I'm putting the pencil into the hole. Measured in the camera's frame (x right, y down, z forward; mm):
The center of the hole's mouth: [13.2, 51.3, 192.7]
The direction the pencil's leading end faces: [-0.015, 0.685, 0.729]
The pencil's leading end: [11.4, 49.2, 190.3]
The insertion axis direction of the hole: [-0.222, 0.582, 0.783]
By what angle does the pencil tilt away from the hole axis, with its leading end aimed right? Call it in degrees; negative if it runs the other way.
11.9

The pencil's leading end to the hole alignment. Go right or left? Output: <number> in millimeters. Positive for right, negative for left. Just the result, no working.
2.4

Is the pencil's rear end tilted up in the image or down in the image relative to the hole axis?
up
